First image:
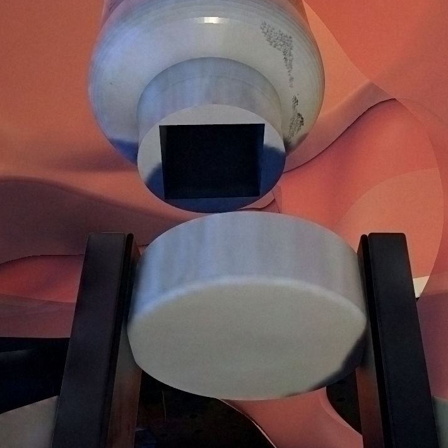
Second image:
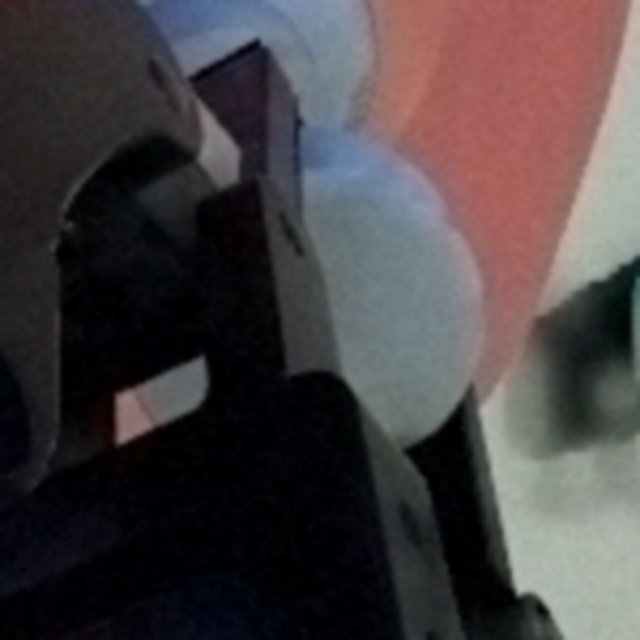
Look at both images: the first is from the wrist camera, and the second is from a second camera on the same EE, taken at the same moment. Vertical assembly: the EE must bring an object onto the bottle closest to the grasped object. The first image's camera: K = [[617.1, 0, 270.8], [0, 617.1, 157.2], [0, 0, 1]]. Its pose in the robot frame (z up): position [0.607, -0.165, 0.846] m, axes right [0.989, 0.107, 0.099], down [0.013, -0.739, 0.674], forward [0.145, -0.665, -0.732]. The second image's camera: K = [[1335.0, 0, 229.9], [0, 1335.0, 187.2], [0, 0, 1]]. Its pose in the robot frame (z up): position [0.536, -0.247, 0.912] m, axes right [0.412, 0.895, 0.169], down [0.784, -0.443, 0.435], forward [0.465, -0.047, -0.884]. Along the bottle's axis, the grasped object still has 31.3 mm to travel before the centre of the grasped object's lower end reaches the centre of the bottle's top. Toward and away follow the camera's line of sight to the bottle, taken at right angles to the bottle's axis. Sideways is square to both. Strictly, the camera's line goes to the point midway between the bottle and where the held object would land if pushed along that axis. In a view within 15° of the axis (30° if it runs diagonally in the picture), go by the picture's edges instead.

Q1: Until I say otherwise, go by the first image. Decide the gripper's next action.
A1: Tilt the object's back end 5 degrees right and 2 degrees towards the camera, pivoting on its leading end. Move the object 5.6 mm left. Then guide it straight on.
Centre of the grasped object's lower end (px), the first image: [250, 284]
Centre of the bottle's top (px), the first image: [212, 163]
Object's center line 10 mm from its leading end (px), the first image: [249, 336]
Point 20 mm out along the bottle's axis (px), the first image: [215, 236]
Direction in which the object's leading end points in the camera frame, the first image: [-0.01, -0.71, 0.71]
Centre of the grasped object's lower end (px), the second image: [292, 286]
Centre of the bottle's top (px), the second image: [224, 139]
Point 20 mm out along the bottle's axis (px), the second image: [251, 206]
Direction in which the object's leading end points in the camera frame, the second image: [-0.09, -0.39, 0.92]
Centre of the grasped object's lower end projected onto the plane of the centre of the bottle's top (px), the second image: [244, 171]
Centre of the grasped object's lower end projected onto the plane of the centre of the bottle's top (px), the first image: [239, 162]
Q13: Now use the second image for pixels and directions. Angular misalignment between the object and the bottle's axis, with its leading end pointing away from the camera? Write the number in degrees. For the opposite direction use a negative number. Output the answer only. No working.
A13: +4
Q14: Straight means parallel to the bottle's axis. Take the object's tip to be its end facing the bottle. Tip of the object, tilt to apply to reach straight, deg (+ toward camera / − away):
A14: 4°
